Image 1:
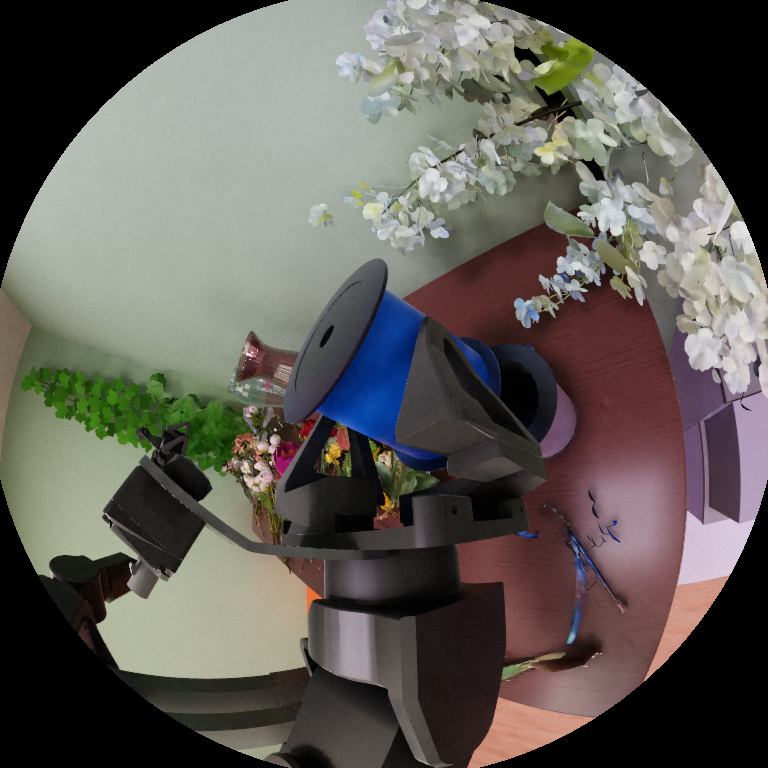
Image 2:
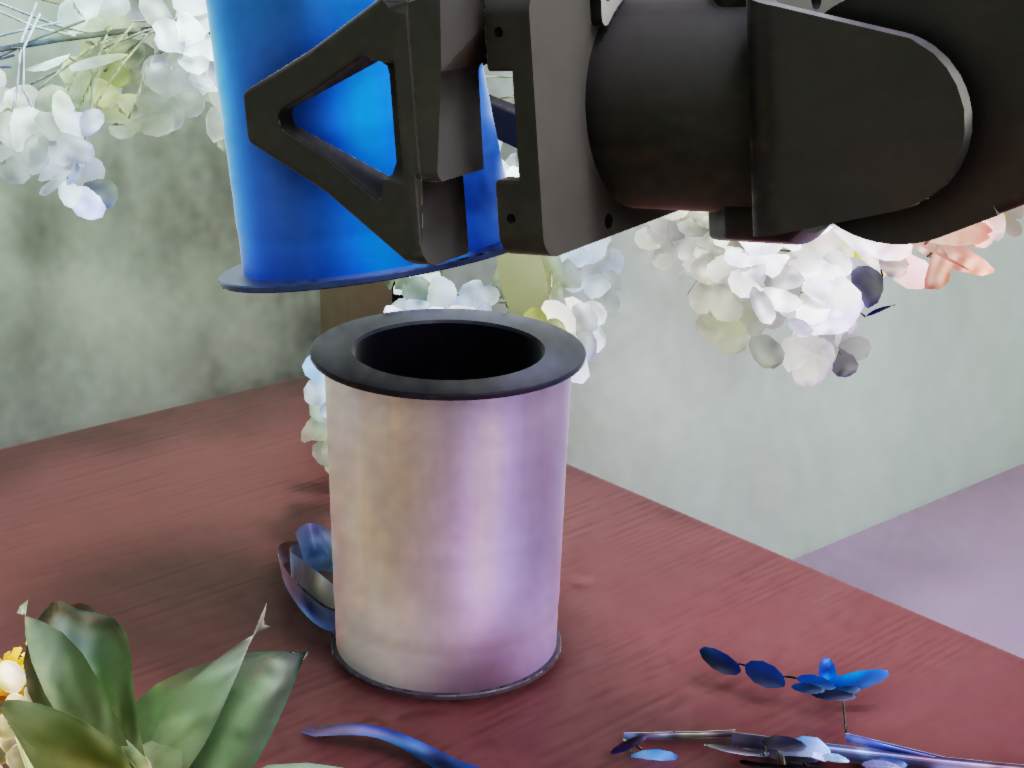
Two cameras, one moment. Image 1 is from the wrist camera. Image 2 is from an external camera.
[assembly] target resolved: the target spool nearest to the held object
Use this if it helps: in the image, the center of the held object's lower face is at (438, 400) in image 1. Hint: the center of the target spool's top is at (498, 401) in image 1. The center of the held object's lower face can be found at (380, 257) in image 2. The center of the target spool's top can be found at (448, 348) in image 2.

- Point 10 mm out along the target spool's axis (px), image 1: (492, 398)
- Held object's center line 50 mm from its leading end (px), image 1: (380, 366)
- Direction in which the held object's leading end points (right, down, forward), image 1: [0.77, 0.42, 0.48]
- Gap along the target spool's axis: 35 mm
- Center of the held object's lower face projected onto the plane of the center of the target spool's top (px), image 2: (381, 367)
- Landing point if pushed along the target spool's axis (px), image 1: (466, 410)

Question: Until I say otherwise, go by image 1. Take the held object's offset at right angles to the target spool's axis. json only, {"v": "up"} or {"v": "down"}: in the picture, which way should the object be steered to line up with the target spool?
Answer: {"v": "up"}

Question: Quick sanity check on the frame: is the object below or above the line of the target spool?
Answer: Below

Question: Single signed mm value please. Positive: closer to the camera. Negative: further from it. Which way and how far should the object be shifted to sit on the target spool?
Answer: 24

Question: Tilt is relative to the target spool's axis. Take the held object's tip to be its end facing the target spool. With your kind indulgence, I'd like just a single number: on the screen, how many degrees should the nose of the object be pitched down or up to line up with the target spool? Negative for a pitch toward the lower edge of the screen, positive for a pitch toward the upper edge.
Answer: +9°

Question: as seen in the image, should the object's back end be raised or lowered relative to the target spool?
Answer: it should be lowered.

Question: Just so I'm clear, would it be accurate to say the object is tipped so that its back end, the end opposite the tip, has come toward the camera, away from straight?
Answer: No
